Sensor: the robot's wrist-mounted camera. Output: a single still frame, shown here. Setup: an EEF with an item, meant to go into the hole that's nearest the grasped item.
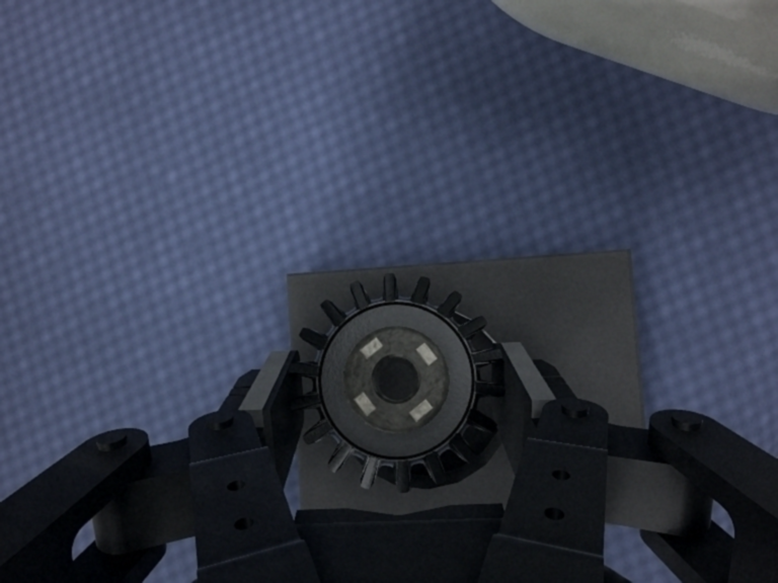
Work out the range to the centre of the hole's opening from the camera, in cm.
16.8 cm
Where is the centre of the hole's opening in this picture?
x=421, y=396
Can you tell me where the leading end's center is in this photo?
x=396, y=381
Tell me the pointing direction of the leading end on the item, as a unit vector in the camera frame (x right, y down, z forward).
[0.02, 0.18, 0.98]
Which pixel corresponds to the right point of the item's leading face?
x=493, y=382
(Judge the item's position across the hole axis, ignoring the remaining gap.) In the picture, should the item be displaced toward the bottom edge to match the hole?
Yes
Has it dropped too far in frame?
No
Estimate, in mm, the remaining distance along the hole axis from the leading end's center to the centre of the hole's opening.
Unclear when looking along the axis: probably 2 to 20 mm. A look from the side would settle it.
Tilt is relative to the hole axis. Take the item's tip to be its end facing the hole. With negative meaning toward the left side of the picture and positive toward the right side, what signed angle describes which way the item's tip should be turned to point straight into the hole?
+3°
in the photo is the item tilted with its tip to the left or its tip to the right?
left
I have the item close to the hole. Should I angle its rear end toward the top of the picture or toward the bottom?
Bottom
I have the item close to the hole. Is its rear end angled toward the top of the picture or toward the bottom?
Top
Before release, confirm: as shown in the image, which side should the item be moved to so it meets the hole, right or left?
Right
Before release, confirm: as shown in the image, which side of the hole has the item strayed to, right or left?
Left
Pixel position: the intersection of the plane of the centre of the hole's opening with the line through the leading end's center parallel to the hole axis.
x=399, y=377
